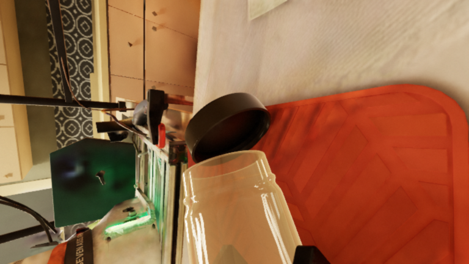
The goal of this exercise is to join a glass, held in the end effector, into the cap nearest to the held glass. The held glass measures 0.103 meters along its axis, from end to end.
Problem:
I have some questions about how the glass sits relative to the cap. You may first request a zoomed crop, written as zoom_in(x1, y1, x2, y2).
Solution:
zoom_in(80, 24, 320, 264)
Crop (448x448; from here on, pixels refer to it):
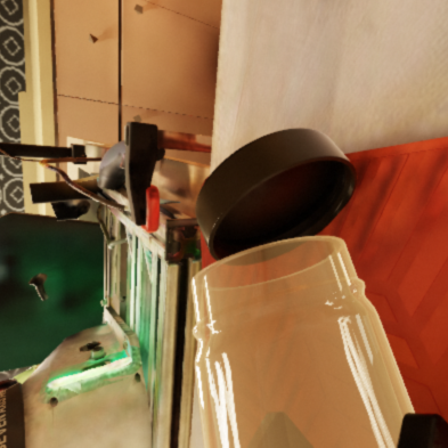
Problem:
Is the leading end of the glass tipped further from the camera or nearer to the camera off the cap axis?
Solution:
Nearer
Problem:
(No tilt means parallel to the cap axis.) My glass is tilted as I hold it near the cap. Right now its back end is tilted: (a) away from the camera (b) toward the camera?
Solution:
a
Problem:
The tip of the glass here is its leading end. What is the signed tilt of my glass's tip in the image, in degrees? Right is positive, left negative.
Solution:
14°
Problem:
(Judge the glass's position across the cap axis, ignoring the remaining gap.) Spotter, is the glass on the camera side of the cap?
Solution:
No
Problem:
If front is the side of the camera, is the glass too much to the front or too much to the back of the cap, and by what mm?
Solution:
Too much to the back, 2.6 mm.
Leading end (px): (271, 266)
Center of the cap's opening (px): (288, 219)
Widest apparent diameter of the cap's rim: 160 px
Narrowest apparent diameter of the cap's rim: 72 px
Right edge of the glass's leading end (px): (344, 244)
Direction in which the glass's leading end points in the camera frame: [-0.26, -0.87, 0.41]
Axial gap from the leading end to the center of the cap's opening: 9.3 mm
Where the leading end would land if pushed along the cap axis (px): (257, 240)
